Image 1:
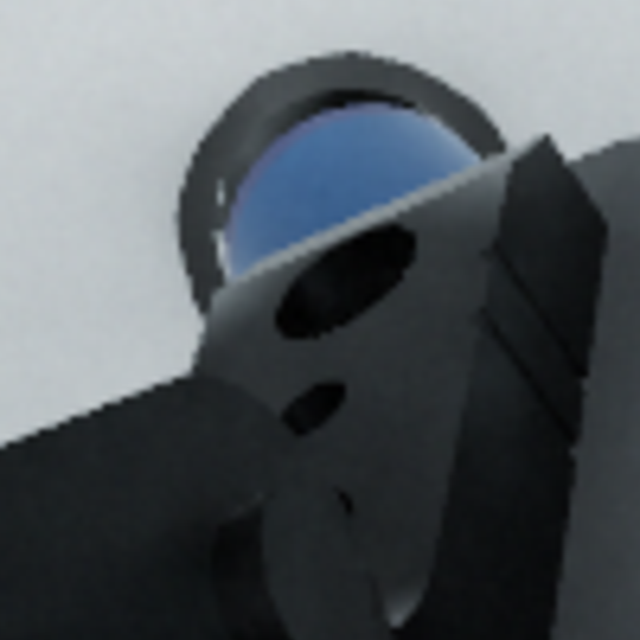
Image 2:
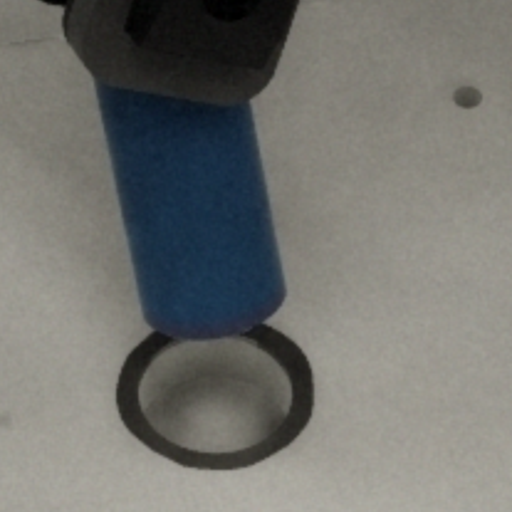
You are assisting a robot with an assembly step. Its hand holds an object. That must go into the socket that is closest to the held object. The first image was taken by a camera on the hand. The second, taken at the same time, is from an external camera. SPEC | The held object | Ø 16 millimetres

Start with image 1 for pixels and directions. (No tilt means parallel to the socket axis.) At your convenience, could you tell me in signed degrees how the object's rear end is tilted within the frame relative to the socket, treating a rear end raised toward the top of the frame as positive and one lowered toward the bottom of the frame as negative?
-16.3°
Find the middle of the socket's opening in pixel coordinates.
(351, 225)
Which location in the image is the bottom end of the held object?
(358, 234)
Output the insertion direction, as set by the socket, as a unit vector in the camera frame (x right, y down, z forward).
[-0.03, -0.09, 1.00]
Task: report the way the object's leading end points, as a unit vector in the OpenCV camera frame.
[-0.29, -0.36, 0.88]
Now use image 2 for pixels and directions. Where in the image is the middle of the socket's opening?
(215, 391)
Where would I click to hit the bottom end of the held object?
(214, 304)
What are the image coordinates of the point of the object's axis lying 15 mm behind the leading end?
(191, 185)
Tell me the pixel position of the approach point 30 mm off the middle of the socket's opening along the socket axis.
(218, 218)
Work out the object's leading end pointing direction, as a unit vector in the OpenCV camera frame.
[0.15, 0.83, 0.54]
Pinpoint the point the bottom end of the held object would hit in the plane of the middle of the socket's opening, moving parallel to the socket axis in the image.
(213, 392)
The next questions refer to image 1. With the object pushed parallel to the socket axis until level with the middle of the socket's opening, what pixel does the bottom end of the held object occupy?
(354, 221)
